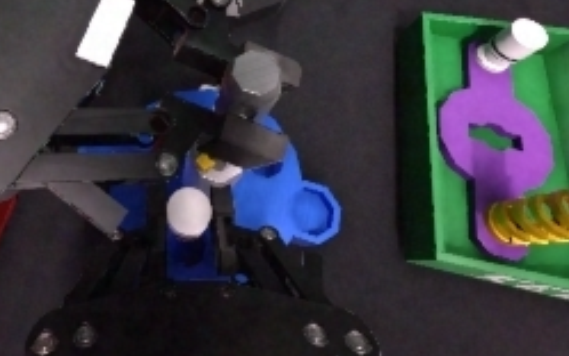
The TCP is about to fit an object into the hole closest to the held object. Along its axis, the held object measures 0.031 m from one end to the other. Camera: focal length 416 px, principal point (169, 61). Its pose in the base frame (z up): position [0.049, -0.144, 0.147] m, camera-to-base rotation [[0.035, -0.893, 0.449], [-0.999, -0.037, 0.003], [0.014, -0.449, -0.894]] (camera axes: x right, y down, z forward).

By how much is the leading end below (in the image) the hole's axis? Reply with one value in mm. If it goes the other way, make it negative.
-9.9
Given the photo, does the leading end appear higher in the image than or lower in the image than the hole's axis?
Higher
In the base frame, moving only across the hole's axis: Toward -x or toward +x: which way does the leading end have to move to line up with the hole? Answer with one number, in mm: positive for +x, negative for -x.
-9.8
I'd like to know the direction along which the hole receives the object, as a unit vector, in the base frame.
[0.00, 0.00, -1.00]
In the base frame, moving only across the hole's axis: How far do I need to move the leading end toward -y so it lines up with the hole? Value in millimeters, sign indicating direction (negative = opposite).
+1.9
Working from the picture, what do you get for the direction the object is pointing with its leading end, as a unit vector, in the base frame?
[-0.02, -0.01, -1.00]
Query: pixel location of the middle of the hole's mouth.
(188, 245)
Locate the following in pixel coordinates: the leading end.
(186, 220)
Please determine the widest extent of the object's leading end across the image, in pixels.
41 px
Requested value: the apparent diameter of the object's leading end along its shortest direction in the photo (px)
39 px
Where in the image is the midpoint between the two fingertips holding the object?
(188, 199)
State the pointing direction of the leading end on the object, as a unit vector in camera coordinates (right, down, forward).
[0.00, 0.47, 0.88]
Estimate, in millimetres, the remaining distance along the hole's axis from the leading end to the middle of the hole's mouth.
Unclear when looking along the axis: probably 0 to 16 mm. A side view would help.
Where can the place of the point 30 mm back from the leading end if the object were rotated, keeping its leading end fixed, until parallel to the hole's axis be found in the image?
(190, 212)
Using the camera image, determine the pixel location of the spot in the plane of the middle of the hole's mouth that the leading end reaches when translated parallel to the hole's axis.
(184, 223)
